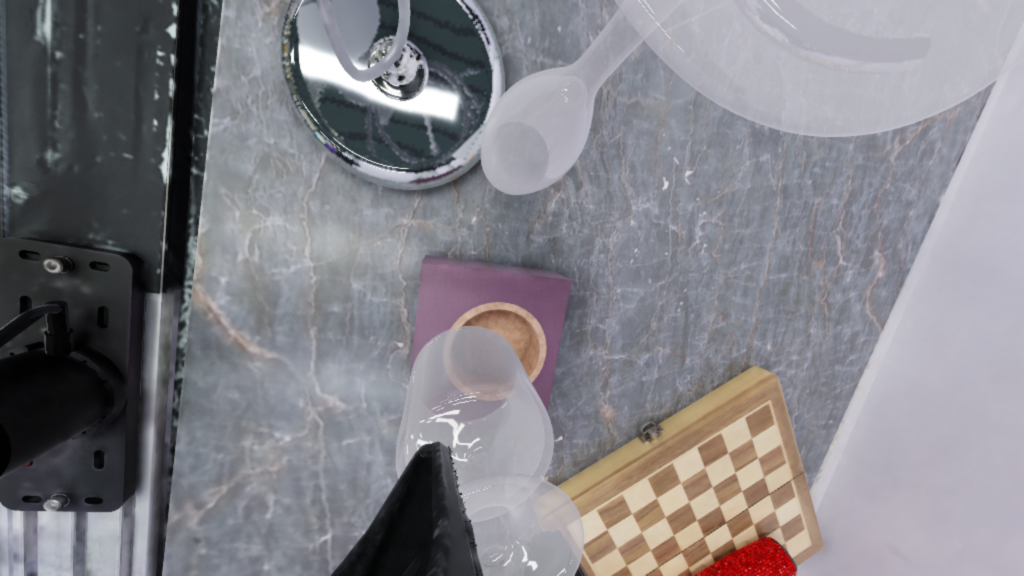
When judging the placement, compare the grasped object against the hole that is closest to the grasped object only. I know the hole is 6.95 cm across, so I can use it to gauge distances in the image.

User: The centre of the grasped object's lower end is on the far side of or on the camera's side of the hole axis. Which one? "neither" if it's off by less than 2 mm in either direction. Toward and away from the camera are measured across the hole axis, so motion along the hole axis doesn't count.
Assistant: Camera's side
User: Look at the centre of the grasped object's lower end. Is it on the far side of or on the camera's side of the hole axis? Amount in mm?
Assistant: Camera's side, 8.5 mm
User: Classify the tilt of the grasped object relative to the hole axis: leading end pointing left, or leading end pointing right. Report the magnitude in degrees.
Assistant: 0°
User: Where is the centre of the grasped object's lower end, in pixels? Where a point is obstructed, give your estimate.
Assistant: (467, 376)
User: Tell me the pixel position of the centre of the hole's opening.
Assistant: (496, 353)
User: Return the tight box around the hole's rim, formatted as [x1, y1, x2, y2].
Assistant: [450, 309, 539, 394]
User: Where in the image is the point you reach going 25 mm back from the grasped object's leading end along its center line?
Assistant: (470, 398)
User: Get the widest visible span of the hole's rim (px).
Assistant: 91 px
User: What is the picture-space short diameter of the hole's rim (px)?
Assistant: 83 px
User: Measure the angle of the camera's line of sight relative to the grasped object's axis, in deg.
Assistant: 28°
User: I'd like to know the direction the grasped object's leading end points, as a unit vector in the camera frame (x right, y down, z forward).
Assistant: [-0.21, -0.22, 0.95]
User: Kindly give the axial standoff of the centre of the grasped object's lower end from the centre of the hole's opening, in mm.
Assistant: 40.1 mm
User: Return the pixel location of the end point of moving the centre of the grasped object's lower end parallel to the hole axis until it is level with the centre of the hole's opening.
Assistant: (463, 351)
